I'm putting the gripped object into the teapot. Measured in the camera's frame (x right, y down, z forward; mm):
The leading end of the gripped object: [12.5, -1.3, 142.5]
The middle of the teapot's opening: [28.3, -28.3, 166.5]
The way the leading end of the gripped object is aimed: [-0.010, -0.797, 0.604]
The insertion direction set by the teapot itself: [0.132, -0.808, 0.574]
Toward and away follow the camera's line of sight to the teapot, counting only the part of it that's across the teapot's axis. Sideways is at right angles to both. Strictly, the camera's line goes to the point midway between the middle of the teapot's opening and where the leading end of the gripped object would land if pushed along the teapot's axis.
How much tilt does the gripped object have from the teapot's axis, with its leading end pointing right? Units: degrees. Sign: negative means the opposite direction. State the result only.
-8.3
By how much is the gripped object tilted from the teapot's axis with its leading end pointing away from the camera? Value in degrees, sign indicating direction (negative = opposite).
1.3
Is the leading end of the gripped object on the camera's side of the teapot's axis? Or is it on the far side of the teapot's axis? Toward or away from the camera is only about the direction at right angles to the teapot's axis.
camera's side
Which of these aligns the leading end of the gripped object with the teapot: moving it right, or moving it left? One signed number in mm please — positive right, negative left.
11
